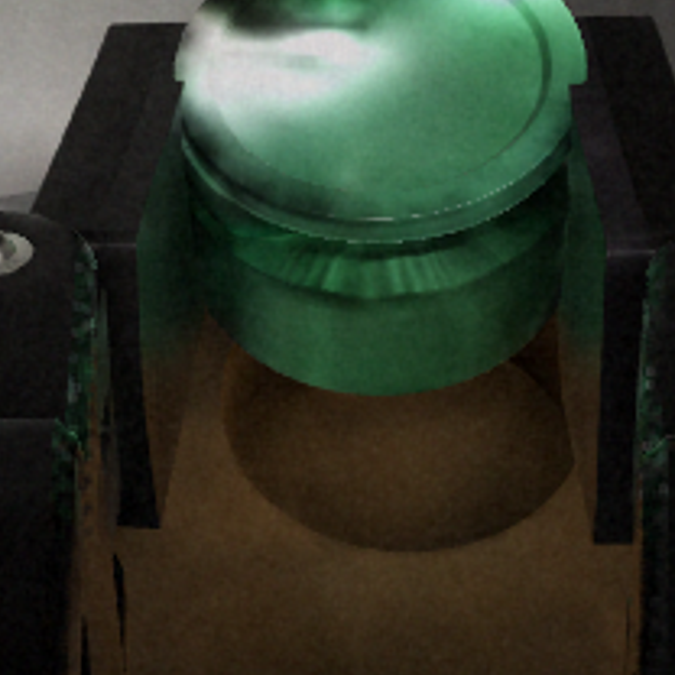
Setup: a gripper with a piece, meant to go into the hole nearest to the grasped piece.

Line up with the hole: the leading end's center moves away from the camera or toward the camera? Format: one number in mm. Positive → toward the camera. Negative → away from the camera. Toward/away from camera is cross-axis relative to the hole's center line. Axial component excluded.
-2.2
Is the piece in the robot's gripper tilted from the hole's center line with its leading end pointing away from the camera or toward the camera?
Away
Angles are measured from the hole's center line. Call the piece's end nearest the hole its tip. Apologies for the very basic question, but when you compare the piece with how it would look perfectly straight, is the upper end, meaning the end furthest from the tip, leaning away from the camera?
No
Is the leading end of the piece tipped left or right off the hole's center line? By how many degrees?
0 degrees
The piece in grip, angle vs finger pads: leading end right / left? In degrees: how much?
0 degrees
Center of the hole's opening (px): (402, 391)
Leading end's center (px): (379, 236)
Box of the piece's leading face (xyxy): [190, 96, 575, 398]
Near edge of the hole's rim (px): (405, 552)
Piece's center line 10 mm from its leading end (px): (376, 153)
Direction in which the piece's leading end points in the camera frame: [0.10, 0.67, 0.74]
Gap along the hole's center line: 23.5 mm
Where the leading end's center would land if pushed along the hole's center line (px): (383, 411)
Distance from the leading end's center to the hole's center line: 2.8 mm
